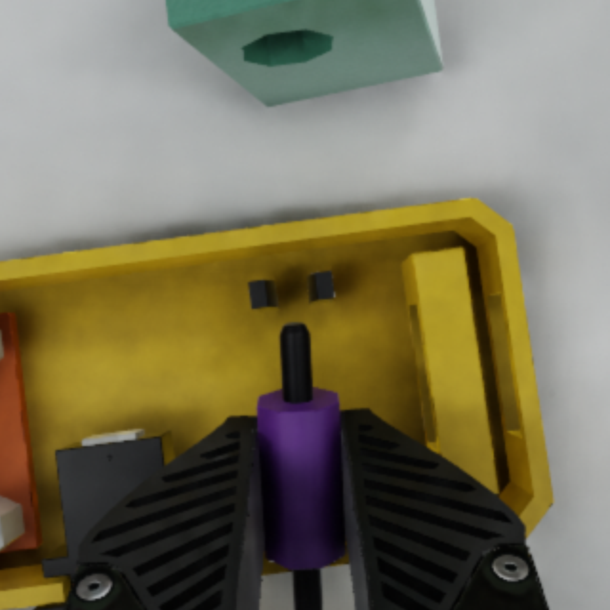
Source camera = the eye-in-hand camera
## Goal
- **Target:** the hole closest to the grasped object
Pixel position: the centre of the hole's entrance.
[287, 48]
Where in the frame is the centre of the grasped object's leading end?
[294, 324]
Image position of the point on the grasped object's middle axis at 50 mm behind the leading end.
[306, 563]
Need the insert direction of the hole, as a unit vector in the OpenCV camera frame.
[-0.13, -0.99, 0.05]
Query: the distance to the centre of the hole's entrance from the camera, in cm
17.0 cm
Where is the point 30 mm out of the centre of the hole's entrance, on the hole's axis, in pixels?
[306, 199]
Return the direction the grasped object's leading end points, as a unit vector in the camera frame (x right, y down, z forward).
[-0.05, -0.98, -0.19]
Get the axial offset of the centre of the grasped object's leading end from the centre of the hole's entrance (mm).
54 mm
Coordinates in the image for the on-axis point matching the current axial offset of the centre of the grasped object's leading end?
[322, 320]
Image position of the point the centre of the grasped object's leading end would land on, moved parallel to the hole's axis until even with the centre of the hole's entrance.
[259, 51]
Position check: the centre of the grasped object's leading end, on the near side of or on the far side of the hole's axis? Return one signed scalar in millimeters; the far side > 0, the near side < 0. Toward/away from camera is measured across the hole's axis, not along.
0
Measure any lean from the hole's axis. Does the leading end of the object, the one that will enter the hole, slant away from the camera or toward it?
toward
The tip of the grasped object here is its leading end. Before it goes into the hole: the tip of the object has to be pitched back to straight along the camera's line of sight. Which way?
Away from the lens
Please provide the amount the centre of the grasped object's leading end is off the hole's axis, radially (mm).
5 mm
